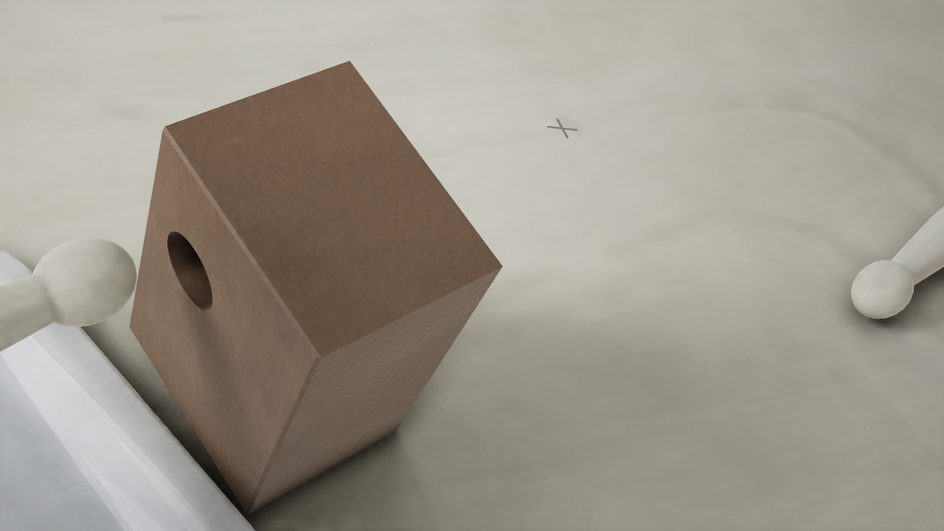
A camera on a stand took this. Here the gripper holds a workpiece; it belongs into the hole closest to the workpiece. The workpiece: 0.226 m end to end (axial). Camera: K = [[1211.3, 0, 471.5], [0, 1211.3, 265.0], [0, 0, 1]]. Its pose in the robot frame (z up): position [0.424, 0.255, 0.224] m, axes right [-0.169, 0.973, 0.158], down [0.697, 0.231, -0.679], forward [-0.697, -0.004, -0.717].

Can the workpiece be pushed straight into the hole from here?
No. Move the workpiece 5.6 mm down in the image. Then guide it straight in.
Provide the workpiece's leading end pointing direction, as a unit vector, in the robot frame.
[-0.76, 0.64, 0.00]
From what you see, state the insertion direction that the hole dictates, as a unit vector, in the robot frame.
[-0.76, 0.65, 0.00]
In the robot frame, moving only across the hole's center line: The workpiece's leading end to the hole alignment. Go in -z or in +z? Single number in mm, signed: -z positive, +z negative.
3.4
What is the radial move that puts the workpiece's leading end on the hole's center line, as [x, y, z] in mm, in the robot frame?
[2.9, 3.4, -3.4]
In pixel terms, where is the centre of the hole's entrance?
[189, 271]
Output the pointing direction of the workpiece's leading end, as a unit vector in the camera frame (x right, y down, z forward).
[0.76, -0.38, 0.53]
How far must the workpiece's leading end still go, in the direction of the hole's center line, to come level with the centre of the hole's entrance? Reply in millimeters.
9.0 mm
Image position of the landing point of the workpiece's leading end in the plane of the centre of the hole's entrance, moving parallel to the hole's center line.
[176, 243]
